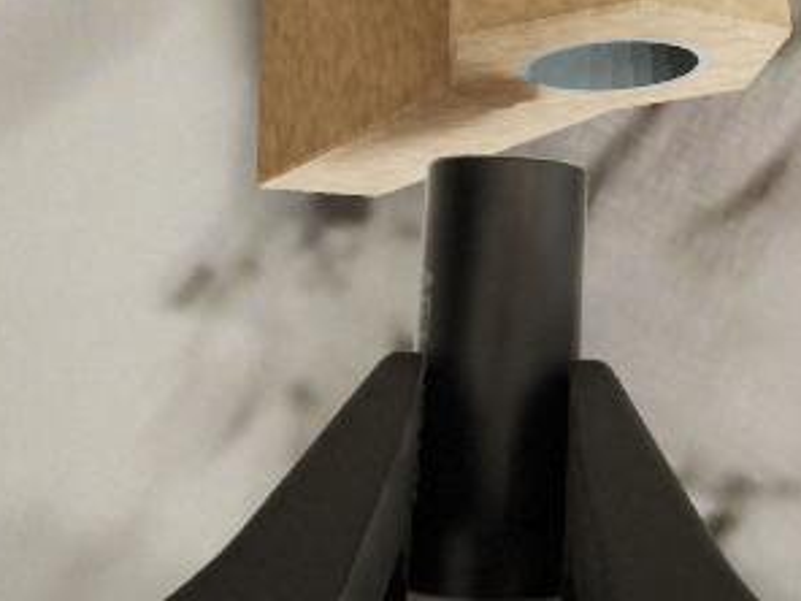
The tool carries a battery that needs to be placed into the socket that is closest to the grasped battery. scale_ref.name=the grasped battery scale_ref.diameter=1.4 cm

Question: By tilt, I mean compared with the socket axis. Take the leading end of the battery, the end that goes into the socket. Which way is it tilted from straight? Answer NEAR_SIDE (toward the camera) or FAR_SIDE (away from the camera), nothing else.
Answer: NEAR_SIDE
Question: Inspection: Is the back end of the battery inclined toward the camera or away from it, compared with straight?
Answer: The back end is inclined 5° away from the camera.
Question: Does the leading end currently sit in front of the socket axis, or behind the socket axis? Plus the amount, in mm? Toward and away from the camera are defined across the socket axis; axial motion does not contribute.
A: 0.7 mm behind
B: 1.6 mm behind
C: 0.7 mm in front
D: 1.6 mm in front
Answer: B
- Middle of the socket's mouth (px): [612, 67]
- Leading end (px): [508, 164]
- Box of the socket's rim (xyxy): [526, 41, 699, 91]
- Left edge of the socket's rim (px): [525, 72]
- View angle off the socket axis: 74°
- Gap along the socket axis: 7.8 mm
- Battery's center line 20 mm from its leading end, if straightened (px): [516, 406]
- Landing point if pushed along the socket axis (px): [504, 78]
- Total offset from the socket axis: 9.8 mm
